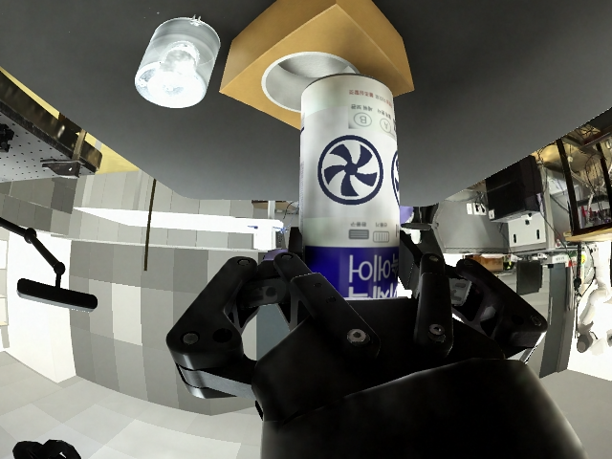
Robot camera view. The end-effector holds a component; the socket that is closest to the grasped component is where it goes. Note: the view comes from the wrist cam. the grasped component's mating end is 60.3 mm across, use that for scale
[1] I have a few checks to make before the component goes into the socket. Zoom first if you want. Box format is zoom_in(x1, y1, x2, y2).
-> zoom_in(140, 10, 520, 390)
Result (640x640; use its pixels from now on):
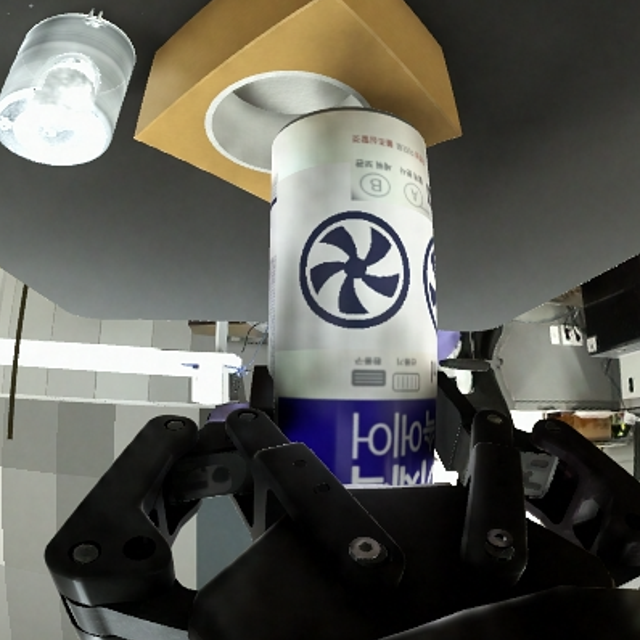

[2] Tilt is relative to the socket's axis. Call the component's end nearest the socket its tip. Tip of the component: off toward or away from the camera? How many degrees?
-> Toward, 7°

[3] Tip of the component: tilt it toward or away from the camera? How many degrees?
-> Away, 7°

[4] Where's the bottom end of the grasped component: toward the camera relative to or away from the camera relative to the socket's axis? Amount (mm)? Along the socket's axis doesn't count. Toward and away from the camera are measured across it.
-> 3.0 mm away

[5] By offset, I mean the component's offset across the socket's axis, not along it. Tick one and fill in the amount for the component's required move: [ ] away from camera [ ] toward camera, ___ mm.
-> Toward camera, 3.0 mm

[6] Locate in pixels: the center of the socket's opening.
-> (290, 130)

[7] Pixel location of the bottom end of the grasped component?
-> (348, 145)

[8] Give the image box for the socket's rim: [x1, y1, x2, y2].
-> [211, 76, 369, 171]

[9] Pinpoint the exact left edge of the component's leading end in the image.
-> (275, 146)

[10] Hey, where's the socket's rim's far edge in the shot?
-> (295, 172)

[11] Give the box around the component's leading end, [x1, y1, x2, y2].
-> [274, 105, 422, 176]

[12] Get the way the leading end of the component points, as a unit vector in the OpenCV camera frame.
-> [0.02, -1.00, 0.02]

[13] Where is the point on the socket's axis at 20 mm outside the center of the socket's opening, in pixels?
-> (289, 170)

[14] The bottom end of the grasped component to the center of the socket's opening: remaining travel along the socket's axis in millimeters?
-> 5.9 mm

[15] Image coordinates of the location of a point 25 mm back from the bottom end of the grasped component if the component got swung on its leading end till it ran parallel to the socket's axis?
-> (351, 198)

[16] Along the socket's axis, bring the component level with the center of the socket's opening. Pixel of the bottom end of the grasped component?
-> (348, 134)
